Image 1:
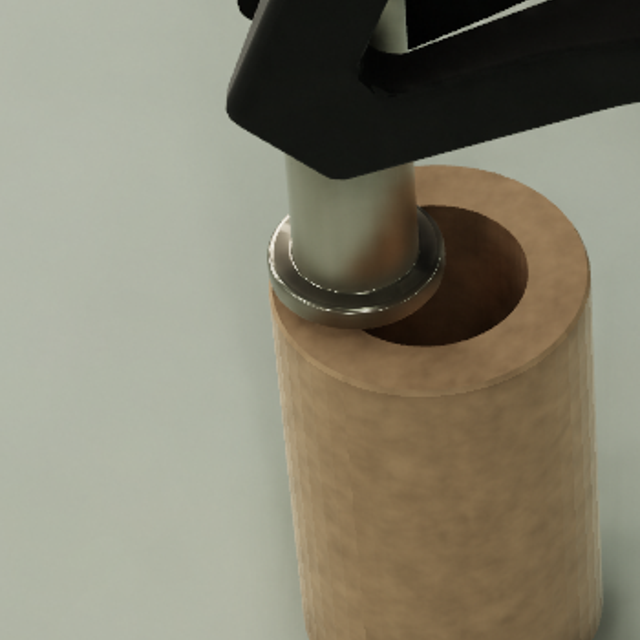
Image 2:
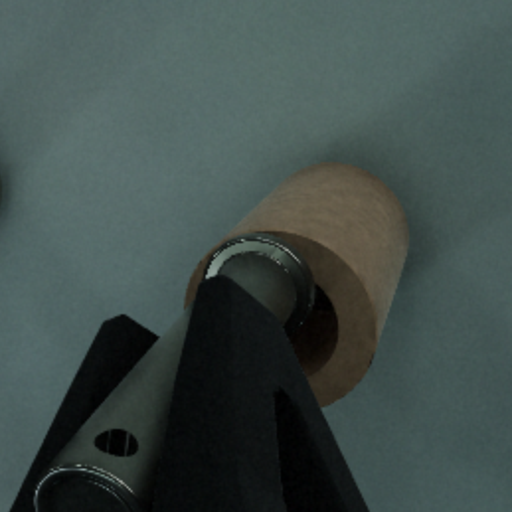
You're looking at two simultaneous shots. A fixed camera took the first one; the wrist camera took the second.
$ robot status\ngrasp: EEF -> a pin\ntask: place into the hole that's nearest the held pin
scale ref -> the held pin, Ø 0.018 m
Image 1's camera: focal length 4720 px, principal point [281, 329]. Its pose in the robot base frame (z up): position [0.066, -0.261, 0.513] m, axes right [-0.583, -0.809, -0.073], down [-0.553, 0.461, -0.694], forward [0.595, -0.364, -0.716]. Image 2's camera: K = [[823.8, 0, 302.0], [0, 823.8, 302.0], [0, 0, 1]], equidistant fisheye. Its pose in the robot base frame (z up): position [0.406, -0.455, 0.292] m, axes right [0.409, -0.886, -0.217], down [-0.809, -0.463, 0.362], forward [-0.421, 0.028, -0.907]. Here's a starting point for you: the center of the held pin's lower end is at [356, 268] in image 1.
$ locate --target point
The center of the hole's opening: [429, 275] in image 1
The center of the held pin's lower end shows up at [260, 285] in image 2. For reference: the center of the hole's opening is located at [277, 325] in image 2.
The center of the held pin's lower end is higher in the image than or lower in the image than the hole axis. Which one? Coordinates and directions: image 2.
higher

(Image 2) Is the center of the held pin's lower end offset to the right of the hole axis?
no

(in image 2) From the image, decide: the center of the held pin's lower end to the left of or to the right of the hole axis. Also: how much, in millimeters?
left, 2.6 mm

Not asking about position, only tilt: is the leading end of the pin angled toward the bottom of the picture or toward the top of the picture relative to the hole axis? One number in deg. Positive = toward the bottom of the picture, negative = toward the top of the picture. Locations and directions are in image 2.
-1

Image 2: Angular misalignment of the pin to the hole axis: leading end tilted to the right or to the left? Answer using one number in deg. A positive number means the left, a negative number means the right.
0

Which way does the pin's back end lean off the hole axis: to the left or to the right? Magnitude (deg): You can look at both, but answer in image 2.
0 deg
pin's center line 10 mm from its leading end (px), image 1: [351, 198]
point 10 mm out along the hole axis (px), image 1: [424, 204]
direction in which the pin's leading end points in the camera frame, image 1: [0.06, 0.69, 0.72]
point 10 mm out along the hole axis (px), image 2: [261, 351]
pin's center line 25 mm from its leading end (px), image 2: [211, 352]
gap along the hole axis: 0.3 mm
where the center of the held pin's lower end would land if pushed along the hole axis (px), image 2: [261, 284]
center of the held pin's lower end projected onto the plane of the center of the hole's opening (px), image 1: [357, 270]
